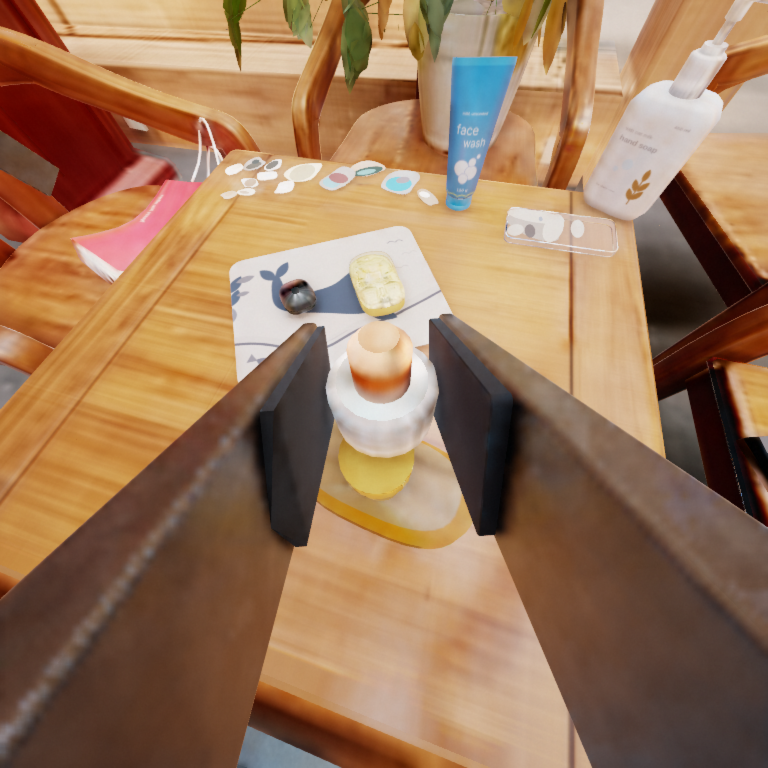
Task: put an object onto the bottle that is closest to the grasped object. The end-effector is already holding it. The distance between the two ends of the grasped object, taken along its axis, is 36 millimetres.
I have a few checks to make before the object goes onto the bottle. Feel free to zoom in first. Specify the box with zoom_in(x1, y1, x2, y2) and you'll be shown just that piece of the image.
zoom_in(250, 270, 510, 530)
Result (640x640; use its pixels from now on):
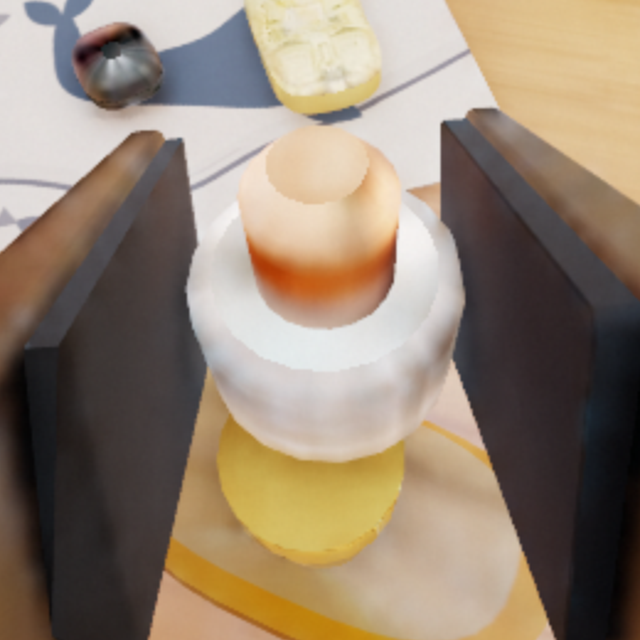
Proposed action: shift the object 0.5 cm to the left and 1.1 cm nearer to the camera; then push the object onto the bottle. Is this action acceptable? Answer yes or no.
No. Swing the object's top 5° nearer to the camera, pivoting on its leading end. Then make that move, and guide it straight on.
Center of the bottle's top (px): [310, 452]
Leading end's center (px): [330, 346]
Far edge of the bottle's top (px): [297, 363]
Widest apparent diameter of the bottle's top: 192 px
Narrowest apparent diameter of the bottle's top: 184 px
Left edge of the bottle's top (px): [216, 468]
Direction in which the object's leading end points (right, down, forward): [0.04, 0.53, 0.85]
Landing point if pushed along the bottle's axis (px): [332, 366]
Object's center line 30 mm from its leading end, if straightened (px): [319, 230]
